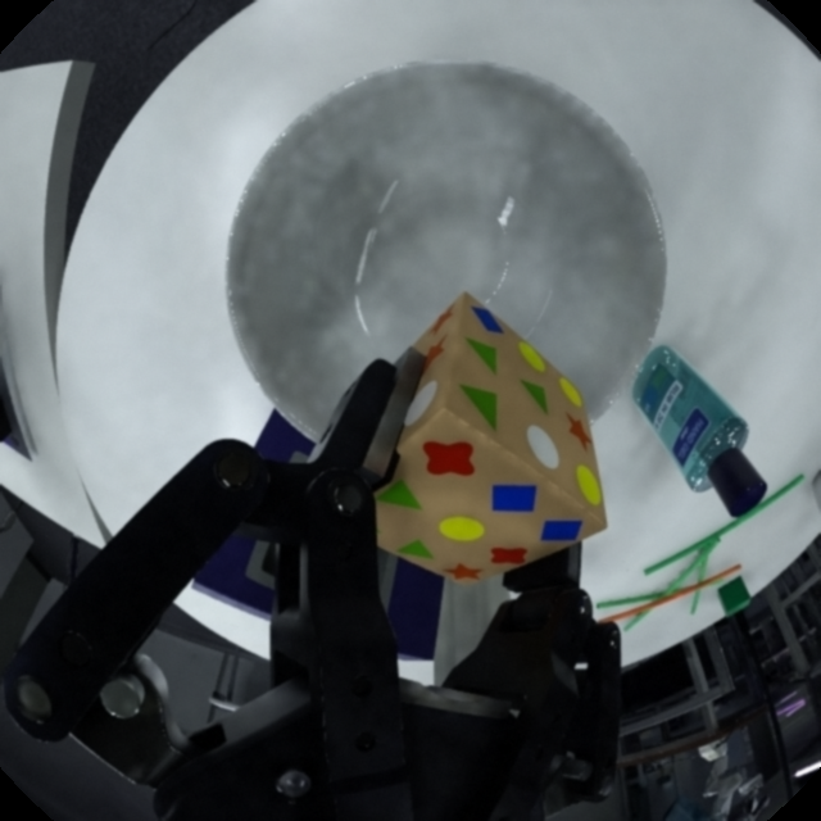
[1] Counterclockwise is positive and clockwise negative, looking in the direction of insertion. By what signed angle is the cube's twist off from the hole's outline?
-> -4°
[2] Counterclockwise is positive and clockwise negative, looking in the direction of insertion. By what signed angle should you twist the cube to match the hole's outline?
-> +4°
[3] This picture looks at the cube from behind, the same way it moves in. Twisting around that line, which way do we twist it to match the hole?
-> Counterclockwise.
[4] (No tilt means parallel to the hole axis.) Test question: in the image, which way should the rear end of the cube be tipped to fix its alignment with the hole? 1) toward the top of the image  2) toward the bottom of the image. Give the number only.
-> 2
